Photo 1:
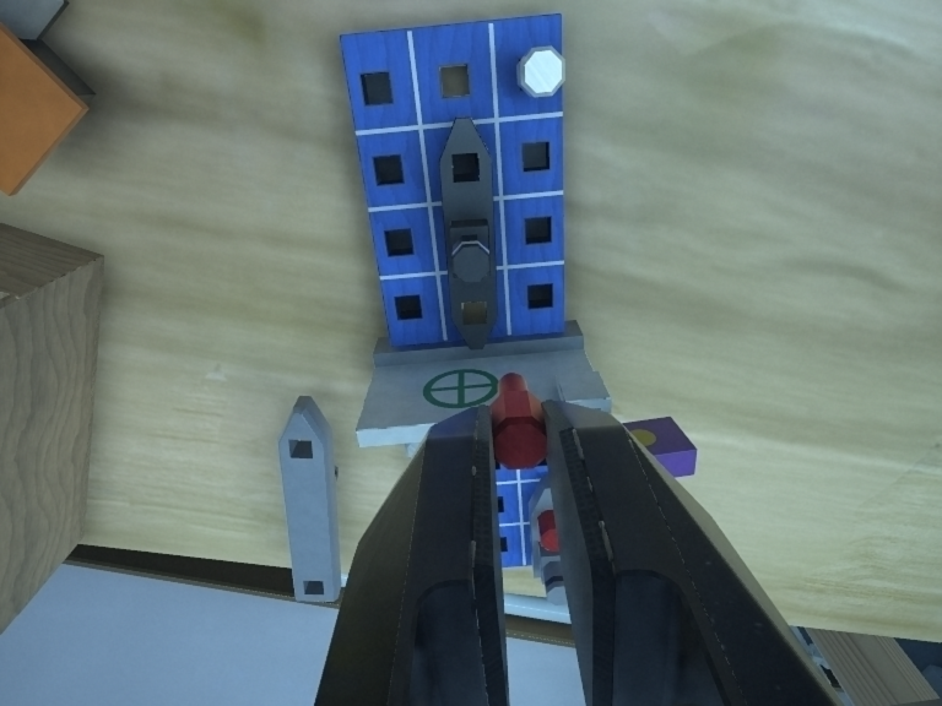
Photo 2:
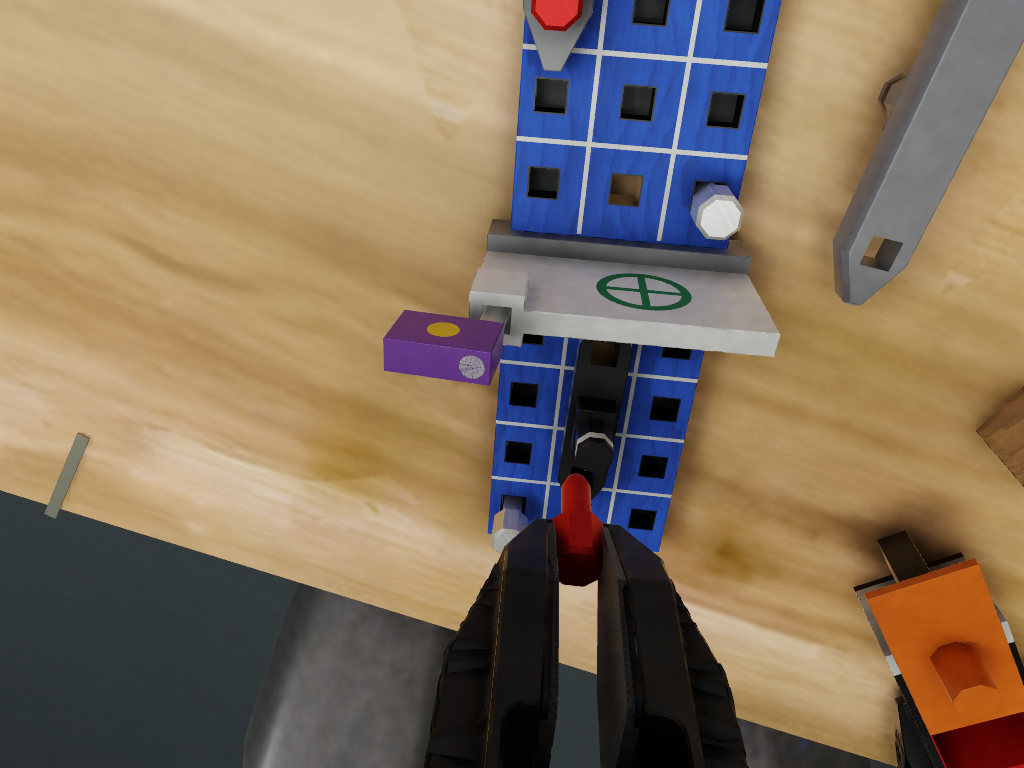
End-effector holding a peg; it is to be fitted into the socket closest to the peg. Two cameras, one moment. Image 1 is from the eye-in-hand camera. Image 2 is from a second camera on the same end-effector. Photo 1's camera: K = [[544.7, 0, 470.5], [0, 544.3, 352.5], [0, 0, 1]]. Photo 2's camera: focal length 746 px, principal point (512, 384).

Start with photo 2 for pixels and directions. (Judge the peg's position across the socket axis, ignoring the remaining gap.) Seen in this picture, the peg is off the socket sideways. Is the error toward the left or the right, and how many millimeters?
Toward the left, 8.4 mm
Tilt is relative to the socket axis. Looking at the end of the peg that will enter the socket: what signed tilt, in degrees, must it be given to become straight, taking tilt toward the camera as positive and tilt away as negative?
-4°
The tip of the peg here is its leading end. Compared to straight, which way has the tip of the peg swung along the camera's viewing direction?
Toward the camera
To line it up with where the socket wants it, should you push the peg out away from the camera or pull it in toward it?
Pull in
